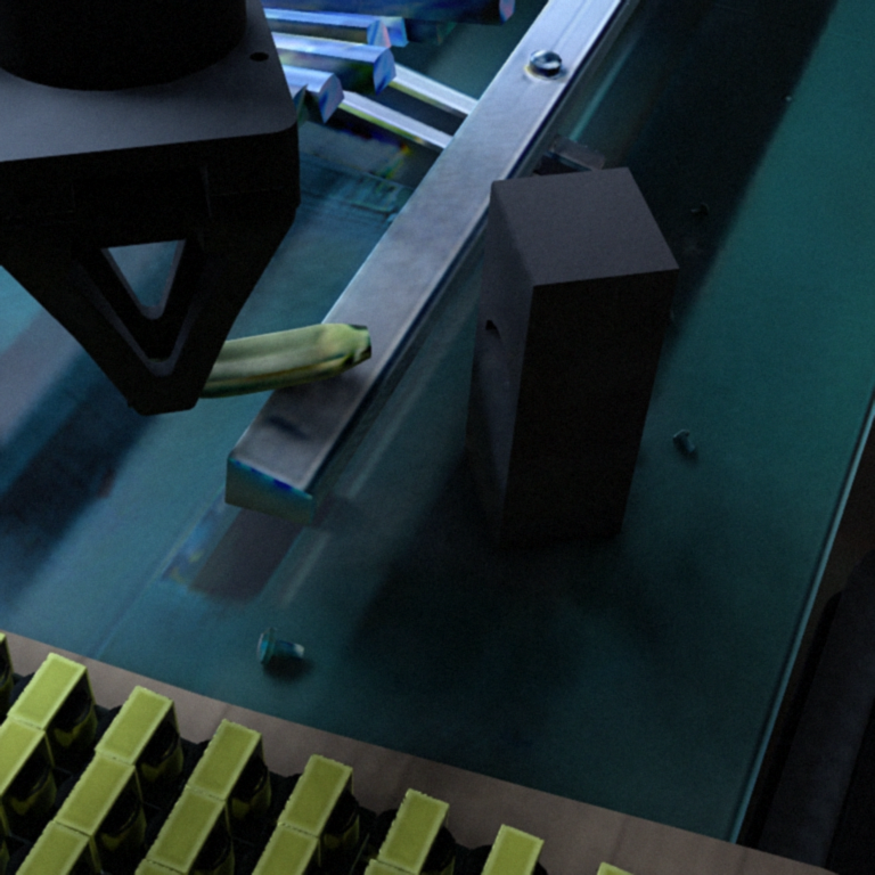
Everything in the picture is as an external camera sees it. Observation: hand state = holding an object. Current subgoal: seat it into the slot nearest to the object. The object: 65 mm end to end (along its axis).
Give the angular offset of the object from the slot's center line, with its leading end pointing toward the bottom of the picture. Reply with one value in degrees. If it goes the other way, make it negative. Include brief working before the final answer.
Leading end at [369, 338]
30 mm back along its center line: [257, 360]
If it were straight, that would be at [256, 351]
The difference has a component of 8.1 px toward the bottom of the picture
At about 3.84 px/mm, that's 8.1 / 3.84 = 2.1 mm
Its tail end leans asin(2.1 / 30) = 4° that way, so its leading end points toward the top of the picture
So: -4
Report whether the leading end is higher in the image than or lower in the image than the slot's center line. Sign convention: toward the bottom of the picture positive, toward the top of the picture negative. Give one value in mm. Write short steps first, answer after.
Leading end at [369, 338], slot at [498, 346]
Gap along the axis ≈ 34.3 mm
Pushed straight in, it lands at [495, 323]
Its miss has a component of 23.8 px toward the top of the picture
Scale that way ≈ 3.73 px/mm
Offset = 23.8 / 3.73 = 6.4 mm
So: -6.4
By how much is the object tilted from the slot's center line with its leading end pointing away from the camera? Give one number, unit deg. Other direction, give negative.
-4
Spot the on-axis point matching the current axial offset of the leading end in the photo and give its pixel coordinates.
[372, 362]
